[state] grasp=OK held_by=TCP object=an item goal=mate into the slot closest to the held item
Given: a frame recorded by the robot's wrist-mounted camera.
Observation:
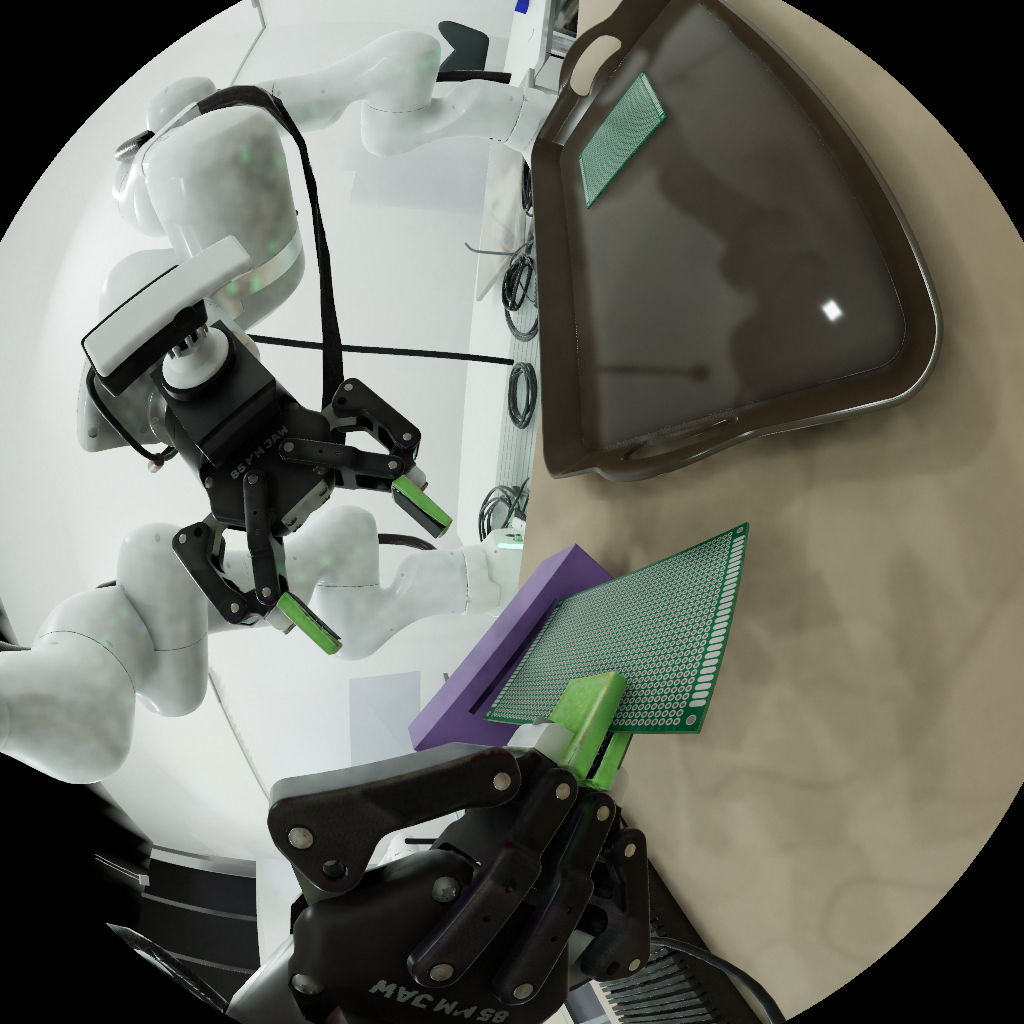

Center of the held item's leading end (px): [525, 656]
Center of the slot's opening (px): [516, 655]
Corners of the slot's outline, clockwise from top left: [555, 597], [560, 601], [473, 715], [468, 711]
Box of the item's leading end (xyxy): [482, 599, 561, 720]
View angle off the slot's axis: 18°
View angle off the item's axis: 31°
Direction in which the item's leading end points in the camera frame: [-0.48, 0.39, 0.79]
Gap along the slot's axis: 16 mm
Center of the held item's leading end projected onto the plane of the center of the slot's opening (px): [516, 655]
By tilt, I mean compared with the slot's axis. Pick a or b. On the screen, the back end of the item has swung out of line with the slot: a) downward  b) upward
b
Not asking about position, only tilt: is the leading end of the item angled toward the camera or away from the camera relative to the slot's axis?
Toward
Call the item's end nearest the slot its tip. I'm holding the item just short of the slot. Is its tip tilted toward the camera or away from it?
Toward the camera.
